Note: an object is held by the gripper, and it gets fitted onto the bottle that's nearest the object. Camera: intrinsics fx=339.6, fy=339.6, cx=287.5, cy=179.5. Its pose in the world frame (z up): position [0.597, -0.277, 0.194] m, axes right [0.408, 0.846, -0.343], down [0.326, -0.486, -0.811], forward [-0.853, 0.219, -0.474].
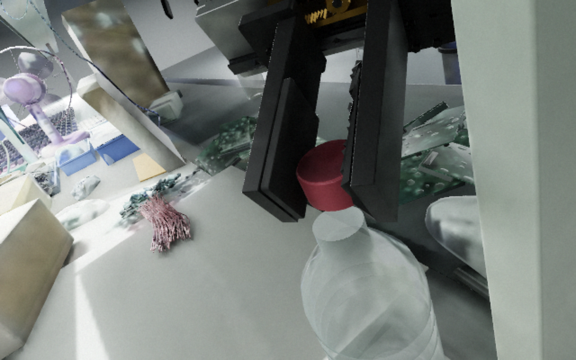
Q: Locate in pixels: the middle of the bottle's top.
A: [337, 222]
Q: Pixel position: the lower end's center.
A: [339, 188]
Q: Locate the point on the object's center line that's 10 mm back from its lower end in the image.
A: [331, 168]
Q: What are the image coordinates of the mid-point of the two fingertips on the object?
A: [320, 204]
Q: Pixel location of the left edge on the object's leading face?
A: [308, 200]
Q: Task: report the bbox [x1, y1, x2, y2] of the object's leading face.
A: [308, 166, 374, 213]
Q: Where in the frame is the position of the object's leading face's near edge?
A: [348, 210]
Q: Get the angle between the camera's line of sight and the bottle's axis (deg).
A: 52
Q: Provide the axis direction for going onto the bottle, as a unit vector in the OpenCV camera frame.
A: [0.34, 0.81, 0.47]
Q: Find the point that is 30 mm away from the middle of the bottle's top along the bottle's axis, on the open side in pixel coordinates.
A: [315, 161]
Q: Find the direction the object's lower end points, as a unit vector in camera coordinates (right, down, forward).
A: [0.38, 0.73, 0.56]
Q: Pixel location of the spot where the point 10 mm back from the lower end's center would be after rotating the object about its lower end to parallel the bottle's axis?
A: [332, 166]
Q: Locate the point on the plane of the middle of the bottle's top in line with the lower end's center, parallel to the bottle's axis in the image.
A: [352, 225]
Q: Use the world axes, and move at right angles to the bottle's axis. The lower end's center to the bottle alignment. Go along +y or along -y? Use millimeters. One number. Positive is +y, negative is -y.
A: -3
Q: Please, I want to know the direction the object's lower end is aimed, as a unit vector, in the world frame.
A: [-0.09, 0.09, -0.99]
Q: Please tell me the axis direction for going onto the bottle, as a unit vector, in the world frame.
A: [0.00, 0.00, -1.00]
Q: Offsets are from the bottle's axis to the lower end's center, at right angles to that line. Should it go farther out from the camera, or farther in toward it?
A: Farther out from the camera, 5 mm.
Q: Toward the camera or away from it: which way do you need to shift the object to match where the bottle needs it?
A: Away
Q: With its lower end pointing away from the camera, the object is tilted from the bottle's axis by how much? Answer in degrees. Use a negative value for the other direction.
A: 7
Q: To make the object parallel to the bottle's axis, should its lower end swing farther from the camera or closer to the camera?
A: closer
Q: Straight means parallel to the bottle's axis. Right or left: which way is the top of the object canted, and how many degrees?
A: Left, 3 degrees
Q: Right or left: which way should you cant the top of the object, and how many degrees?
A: Right, 3 degrees
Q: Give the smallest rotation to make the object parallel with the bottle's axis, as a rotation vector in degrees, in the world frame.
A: [-5, -5, 0]
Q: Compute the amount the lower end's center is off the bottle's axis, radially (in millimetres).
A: 7
